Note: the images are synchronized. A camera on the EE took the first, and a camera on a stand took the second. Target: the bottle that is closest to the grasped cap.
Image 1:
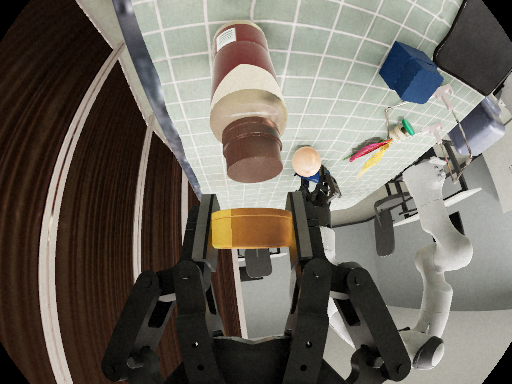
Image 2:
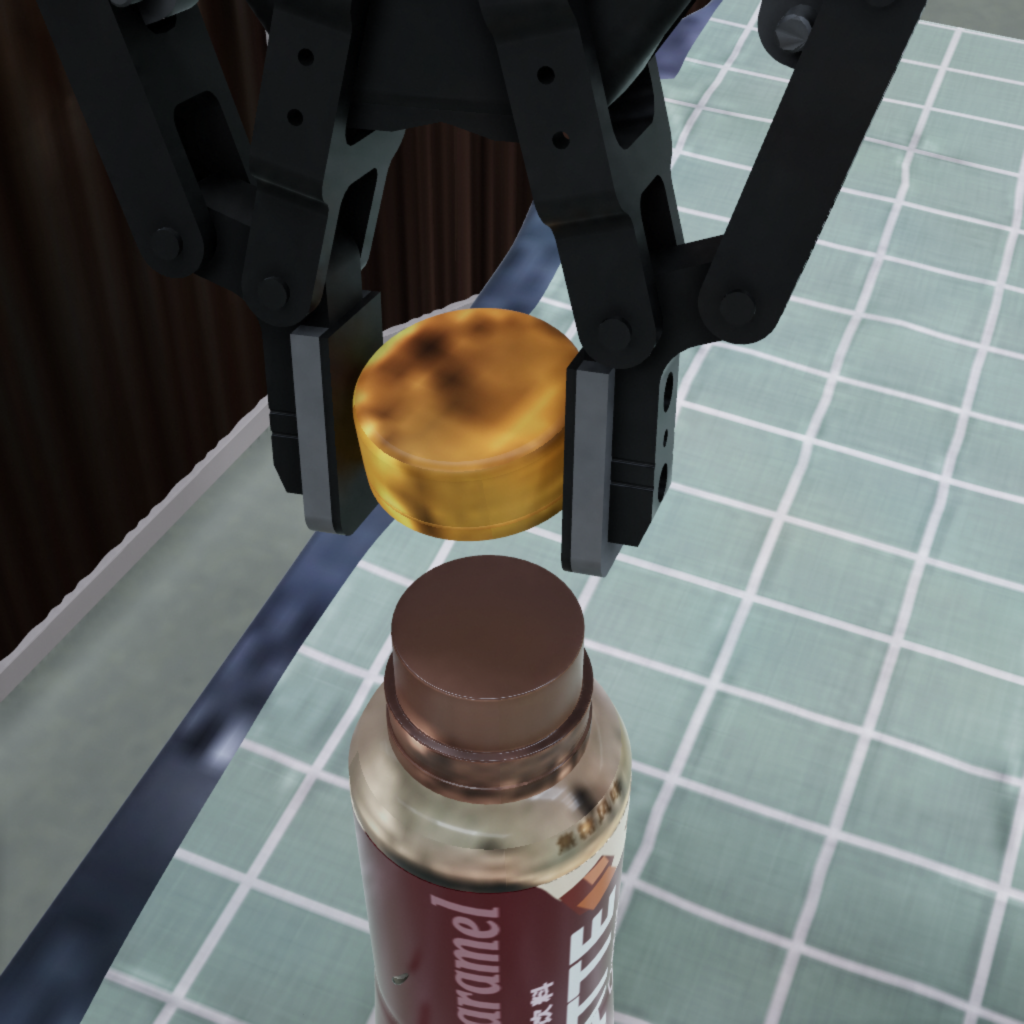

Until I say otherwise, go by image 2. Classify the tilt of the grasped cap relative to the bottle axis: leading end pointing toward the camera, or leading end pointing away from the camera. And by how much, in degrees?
away, 4 degrees

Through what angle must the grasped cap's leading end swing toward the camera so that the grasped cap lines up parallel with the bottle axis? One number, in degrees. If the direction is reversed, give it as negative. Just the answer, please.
4

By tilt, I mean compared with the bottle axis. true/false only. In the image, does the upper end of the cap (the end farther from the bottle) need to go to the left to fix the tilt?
false

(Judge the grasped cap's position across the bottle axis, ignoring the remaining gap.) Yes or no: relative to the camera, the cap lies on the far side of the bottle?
Yes
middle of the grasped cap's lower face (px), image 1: [251, 214]
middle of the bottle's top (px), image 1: [255, 172]
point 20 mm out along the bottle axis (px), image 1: [259, 203]
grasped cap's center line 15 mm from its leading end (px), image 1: [252, 245]
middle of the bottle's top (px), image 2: [488, 623]
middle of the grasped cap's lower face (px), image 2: [481, 452]
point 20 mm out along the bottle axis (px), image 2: [488, 544]
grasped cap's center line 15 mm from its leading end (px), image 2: [469, 390]
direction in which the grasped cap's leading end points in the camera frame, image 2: [0.11, 0.65, 0.75]
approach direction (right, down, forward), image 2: [-0.01, 0.71, 0.70]
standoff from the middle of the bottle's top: 0.030 m
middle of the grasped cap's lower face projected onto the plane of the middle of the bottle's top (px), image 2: [481, 571]
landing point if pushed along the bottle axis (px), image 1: [245, 163]

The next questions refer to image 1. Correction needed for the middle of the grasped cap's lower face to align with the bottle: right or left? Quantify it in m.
right, 0.005 m

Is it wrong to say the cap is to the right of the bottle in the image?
Yes
